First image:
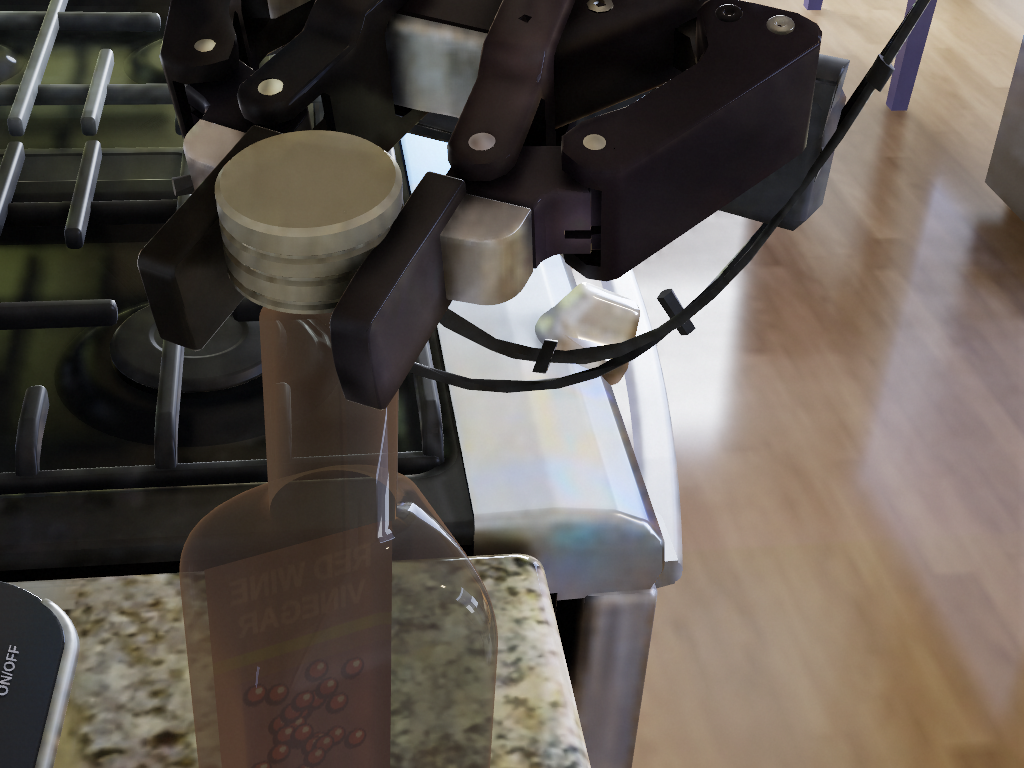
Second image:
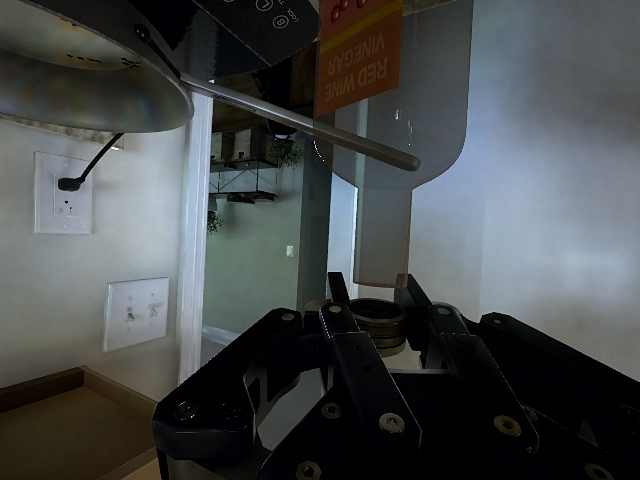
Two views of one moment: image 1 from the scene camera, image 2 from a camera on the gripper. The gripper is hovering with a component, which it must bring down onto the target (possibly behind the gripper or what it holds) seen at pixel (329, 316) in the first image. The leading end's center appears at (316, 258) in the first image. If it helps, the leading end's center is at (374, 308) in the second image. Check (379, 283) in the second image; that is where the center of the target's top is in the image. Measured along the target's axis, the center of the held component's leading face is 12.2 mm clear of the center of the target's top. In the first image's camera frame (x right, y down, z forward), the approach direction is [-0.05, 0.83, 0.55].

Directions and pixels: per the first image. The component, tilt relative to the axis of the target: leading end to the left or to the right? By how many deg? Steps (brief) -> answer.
Leading end at (316, 258)
10 mm back along its center line: (311, 211)
If it were straight, that would be at (315, 206)
The difference has a component of 3.7 px to the left
At about 5.97 px/mm, that's 3.7 / 5.97 = 0.6 mm
Its rear end leans asin(0.6 / 10) = 3° that way, so its leading end points to the right
Answer: 3° right
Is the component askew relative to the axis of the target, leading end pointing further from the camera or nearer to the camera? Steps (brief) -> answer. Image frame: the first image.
Leading end at (316, 258)
10 mm back along its center line: (311, 211)
If it were straight, that would be at (315, 206)
The difference has a component of 3.7 px nearer to the camera
At about 2.68 px/mm, that's 3.7 / 2.68 = 1.4 mm
Its rear end leans asin(1.4 / 10) = 8° that way, so its leading end points further from the camera
Answer: further
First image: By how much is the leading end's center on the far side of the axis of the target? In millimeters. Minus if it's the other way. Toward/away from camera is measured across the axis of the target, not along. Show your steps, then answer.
The first image: leading end at (316, 258), target at (329, 316)
The second image: leading end at (374, 308), target at (379, 283)
Let g be the gap along the axis, d the offset away from the first image's camera, and s the offset to the right in the first image
s ≈ -2.0 mm
In the first image it looks 10.0 mm out along the axis: 0.86 g + 0.52 d = 10.0
In the second image it looks 11.9 mm out along the axis: 0.99 g + 0.12 d + 0.04 s = 11.9
Solving: g = 12.2 mm, d = -1.0 mm
Answer: -1.0
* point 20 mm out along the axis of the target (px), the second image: (377, 326)
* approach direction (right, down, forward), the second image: [0.05, -1.00, -0.01]
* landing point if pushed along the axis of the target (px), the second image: (376, 282)
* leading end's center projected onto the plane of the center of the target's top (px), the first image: (318, 319)
